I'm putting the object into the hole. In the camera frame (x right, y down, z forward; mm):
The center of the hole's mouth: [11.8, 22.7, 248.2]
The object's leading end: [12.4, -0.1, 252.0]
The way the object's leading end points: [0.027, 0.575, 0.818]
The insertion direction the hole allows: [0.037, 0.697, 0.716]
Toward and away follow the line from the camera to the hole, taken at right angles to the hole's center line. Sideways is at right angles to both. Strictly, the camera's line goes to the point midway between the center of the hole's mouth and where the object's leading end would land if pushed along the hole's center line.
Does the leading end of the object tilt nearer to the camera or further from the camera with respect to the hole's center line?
further
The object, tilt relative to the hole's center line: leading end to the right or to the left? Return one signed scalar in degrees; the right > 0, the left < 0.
-1
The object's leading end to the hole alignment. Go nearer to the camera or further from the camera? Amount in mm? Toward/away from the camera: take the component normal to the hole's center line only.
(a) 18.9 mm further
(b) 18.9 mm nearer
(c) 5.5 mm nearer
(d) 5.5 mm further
b
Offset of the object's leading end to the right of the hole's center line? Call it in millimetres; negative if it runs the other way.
0.5
